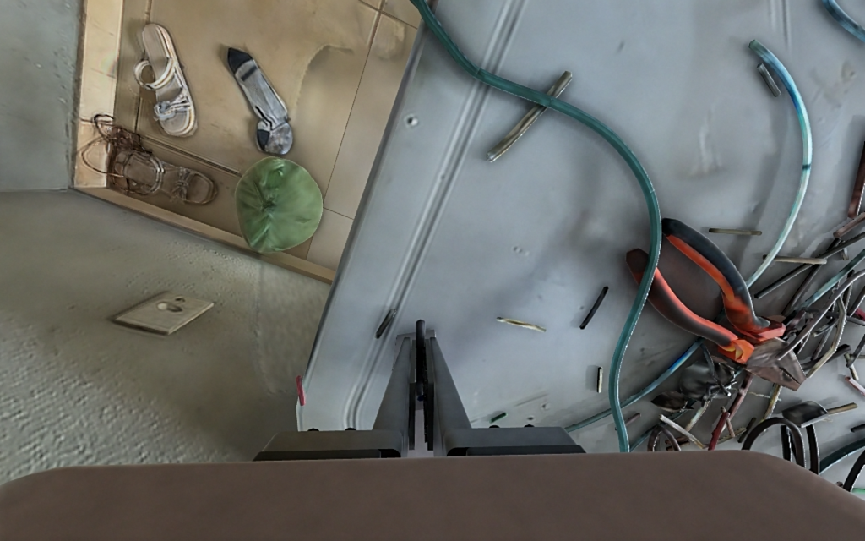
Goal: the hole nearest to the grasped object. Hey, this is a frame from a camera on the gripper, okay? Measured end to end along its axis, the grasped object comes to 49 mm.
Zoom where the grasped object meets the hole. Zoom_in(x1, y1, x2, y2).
zoom_in(370, 340, 470, 440)
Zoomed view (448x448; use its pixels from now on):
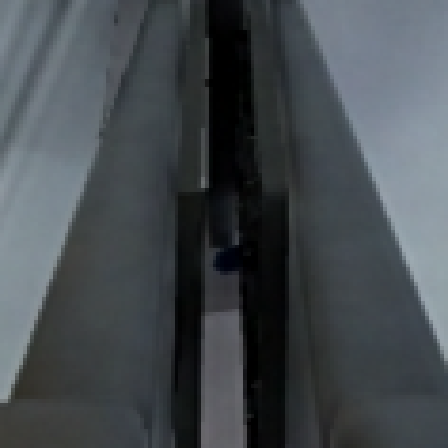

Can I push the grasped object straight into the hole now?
Not yet. Tilt the grasped object's tail end 8 deg left and 9 deg away from the camera, pivoting on its leading end. Shift the grasped object 2 mm right. Then guide it straight in.

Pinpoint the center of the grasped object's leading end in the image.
(222, 249)

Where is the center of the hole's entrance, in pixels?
(241, 255)

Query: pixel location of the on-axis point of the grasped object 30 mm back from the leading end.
(225, 49)

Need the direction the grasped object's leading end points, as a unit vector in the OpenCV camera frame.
[-0.03, 0.92, 0.40]

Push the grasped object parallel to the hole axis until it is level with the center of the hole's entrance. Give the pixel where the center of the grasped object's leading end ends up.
(223, 257)

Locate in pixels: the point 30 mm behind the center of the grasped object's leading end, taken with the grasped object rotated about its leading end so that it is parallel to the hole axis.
(182, 31)

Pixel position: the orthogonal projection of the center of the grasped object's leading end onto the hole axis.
(240, 247)
